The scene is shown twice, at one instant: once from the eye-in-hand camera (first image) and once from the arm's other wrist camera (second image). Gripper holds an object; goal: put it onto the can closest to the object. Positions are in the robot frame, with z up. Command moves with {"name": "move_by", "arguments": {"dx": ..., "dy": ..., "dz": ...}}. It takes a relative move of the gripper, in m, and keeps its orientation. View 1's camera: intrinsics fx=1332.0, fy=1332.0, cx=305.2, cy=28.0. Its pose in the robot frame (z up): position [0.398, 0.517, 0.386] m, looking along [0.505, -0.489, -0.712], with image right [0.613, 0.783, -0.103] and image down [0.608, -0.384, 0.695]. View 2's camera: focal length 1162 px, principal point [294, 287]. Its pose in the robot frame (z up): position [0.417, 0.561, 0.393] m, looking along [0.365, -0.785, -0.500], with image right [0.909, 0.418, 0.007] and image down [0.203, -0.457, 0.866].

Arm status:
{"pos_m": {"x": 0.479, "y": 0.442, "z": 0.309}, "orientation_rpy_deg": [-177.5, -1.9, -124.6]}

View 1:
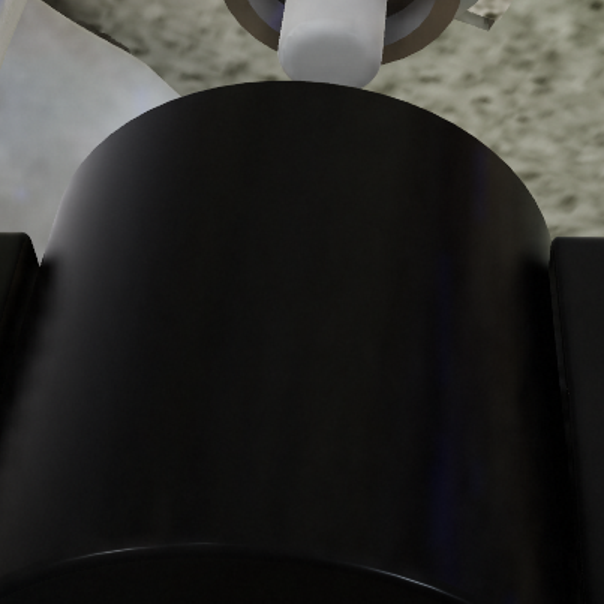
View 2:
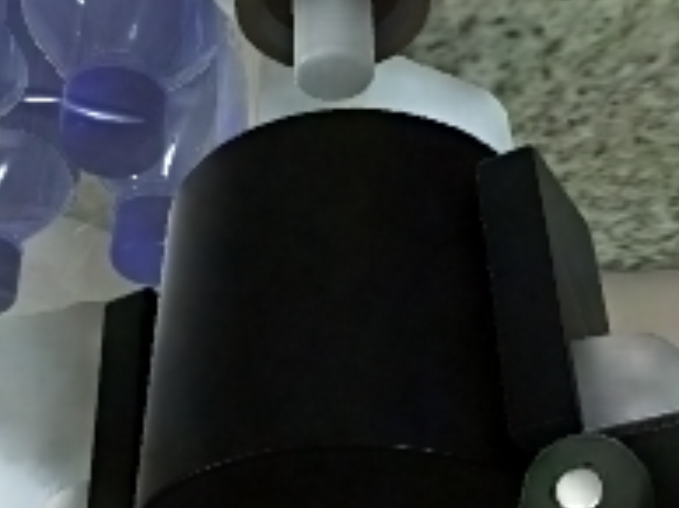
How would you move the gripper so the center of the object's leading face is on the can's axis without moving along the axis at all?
{"name": "move_by", "arguments": {"dx": -0.004, "dy": 0.003, "dz": 0.000}}
